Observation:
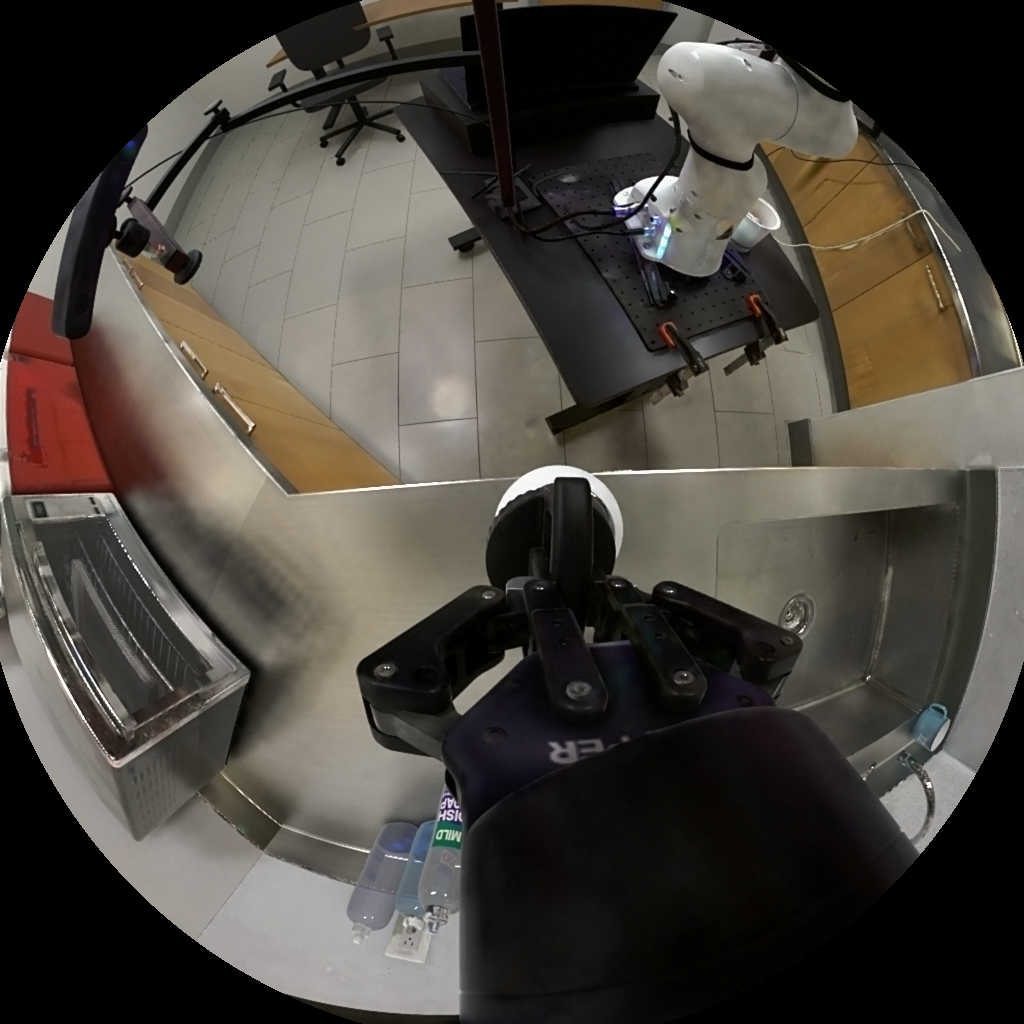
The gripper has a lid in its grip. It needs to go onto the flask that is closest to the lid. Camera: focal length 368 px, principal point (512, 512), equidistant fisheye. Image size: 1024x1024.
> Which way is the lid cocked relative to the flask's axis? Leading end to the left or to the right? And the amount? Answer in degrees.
7° left

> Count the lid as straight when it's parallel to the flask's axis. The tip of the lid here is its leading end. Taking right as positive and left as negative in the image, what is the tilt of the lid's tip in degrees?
-7°

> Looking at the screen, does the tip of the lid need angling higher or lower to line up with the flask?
Lower

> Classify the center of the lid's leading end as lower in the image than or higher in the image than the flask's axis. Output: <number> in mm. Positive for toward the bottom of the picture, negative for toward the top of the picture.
4.9

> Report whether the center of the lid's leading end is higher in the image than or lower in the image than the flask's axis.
lower

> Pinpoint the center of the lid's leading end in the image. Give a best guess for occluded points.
(546, 547)

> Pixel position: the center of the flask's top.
(563, 537)

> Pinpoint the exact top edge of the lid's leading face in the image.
(548, 486)

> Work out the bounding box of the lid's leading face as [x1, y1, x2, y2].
[485, 487, 604, 602]

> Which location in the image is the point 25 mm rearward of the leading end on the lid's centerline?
(555, 562)

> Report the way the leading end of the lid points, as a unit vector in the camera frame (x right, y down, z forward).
[-0.07, -0.21, 0.98]

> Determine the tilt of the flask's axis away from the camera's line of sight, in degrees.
8

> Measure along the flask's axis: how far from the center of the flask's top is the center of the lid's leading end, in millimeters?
Can't tell exactly from nearly end-on: about 0 to 20 mm. A side view would help.

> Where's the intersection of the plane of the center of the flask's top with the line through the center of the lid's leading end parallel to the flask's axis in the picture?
(546, 545)
